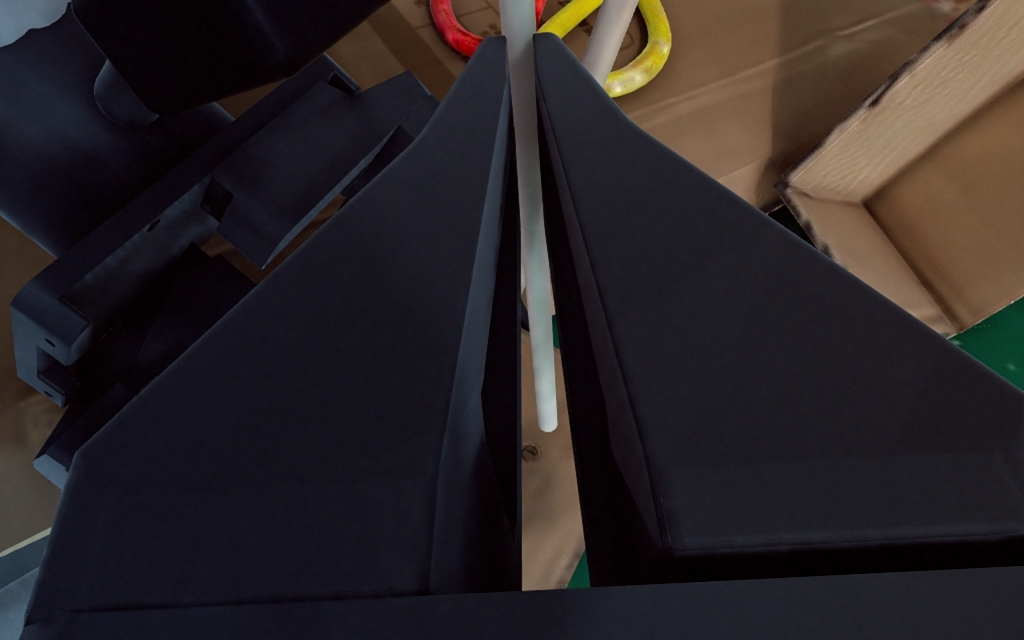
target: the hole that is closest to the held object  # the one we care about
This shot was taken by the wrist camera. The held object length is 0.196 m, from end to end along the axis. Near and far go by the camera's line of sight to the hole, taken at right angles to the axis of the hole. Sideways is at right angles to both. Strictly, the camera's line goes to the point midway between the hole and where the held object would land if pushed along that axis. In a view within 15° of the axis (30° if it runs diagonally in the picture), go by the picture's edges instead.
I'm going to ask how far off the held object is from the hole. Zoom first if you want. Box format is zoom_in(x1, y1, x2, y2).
zoom_in(480, 310, 670, 500)
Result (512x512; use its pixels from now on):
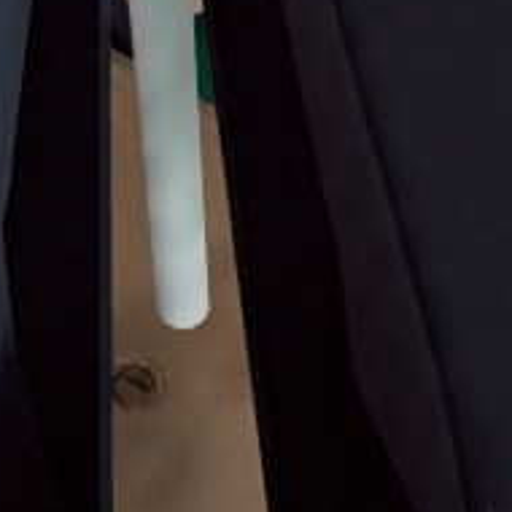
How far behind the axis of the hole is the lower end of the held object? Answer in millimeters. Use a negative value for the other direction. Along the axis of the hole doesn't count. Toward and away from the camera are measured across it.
-2.3
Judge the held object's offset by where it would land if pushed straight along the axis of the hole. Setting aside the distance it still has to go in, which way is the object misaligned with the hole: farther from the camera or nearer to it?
Nearer
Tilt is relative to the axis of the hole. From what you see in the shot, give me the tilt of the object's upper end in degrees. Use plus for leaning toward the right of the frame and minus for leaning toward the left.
-15.3°
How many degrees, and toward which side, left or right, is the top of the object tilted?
15.3 degrees, left
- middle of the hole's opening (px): (135, 382)
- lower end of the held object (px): (183, 309)
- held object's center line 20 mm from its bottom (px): (174, 191)
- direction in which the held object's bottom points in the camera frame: [0.08, 0.61, 0.79]
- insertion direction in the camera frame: [-0.19, 0.55, 0.82]
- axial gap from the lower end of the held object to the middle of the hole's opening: 22.9 mm
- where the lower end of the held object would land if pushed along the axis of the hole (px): (131, 404)
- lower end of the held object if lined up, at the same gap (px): (186, 286)
